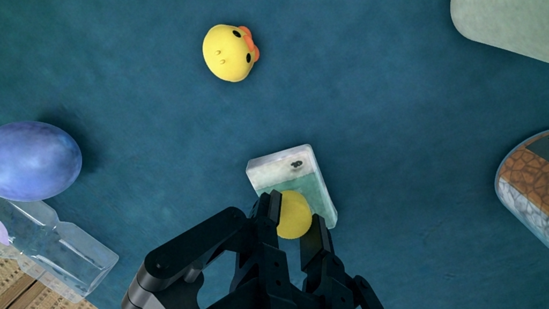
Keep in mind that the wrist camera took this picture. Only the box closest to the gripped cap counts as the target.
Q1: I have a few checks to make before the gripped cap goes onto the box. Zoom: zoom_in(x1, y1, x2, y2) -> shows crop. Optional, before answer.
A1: zoom_in(210, 110, 370, 270)
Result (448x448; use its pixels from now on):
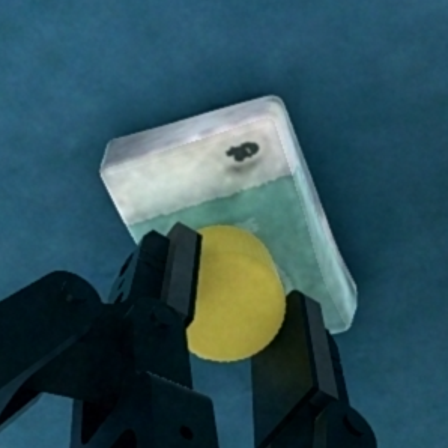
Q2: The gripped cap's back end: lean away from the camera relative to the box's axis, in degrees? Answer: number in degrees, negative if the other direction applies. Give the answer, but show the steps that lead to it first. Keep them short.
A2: Leading end at (219, 276)
10 mm back along its center line: (223, 292)
If it were straight, that would be at (216, 300)
The difference has a component of 7.9 px towards the camera
At about 3.02 px/mm, that's 7.9 / 3.02 = 2.6 mm
Its back end leans asin(2.6 / 10) = 15° that way, so its leading end points away from the camera
Answer: -15
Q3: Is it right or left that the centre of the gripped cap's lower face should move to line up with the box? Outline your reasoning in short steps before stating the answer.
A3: Leading end at (219, 276), box at (230, 253)
Gap along the axis ≈ 6.2 mm
Pushed straight on, it lands at (221, 262)
Its miss has a component of 8.1 px left
Scale that way ≈ 3.61 px/mm
Offset = 8.1 / 3.61 = 2.2 mm
Answer: right
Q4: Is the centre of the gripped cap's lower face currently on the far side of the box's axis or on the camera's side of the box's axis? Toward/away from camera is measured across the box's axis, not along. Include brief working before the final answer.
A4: Leading end at (219, 276), box at (230, 253)
Gap along the axis ≈ 6.2 mm
Pushed straight on, it lands at (221, 262)
Its miss has a component of 10.0 px away from the camera
Scale that way ≈ 2.91 px/mm
Offset = 10.0 / 2.91 = 3.4 mm
Answer: far side
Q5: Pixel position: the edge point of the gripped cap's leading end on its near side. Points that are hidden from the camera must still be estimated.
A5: (223, 224)
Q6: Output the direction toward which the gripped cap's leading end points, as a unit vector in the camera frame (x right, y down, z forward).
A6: [-0.04, -0.21, 0.98]
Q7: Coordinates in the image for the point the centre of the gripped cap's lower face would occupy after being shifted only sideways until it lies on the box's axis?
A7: (229, 267)
